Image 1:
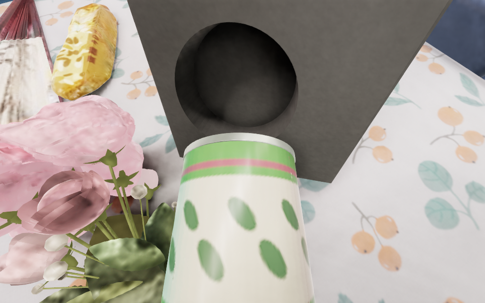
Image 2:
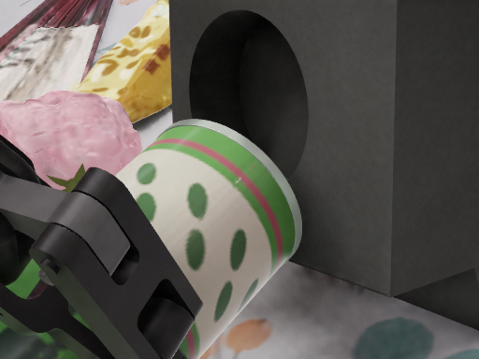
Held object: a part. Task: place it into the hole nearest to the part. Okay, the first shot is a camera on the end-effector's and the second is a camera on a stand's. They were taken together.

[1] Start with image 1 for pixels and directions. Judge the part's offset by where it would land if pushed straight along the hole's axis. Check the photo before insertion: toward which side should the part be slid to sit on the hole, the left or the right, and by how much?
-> The left, 16.6 mm
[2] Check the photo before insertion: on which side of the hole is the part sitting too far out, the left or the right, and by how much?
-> The right, 16.6 mm
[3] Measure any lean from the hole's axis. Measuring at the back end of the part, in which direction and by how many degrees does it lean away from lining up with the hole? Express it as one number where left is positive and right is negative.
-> -17.7°
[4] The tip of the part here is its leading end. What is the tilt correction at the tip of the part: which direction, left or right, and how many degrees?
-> Right, 17.7°
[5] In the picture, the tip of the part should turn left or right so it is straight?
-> right
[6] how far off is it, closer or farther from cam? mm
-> farther, 27.7 mm
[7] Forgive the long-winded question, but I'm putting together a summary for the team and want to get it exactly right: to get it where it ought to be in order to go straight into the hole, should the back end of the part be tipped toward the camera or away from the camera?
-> Toward
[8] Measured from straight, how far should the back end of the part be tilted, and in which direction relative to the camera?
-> 18.5°, toward the camera
